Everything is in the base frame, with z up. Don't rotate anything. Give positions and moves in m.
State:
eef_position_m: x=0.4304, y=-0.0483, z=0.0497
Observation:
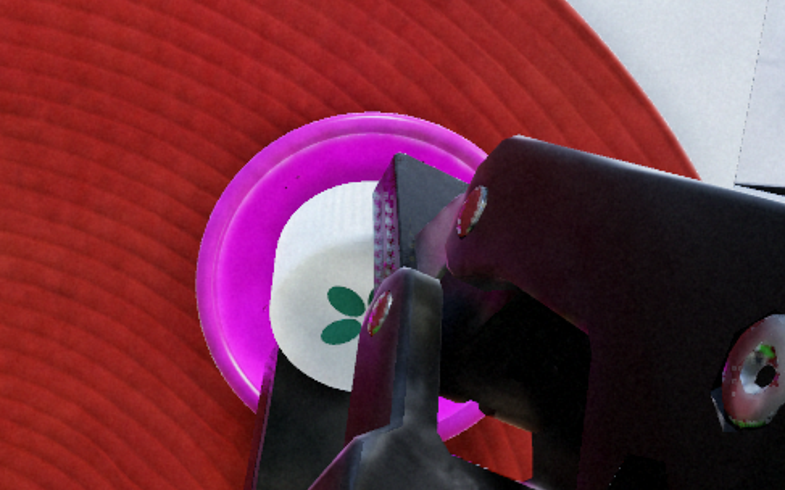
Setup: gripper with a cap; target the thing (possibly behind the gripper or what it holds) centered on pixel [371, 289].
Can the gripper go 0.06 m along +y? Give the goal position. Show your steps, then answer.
Now at x=0.4304, y=-0.0483, z=0.0497
Move by x=0.0000, y=0.0600, z=0.0000
x: 0.4304 + 0.0000 = 0.4304
y: -0.0483 + 0.0600 = 0.0117
z: 0.0497 + 0.0000 = 0.0497
Answer: x=0.4304, y=0.0117, z=0.0497
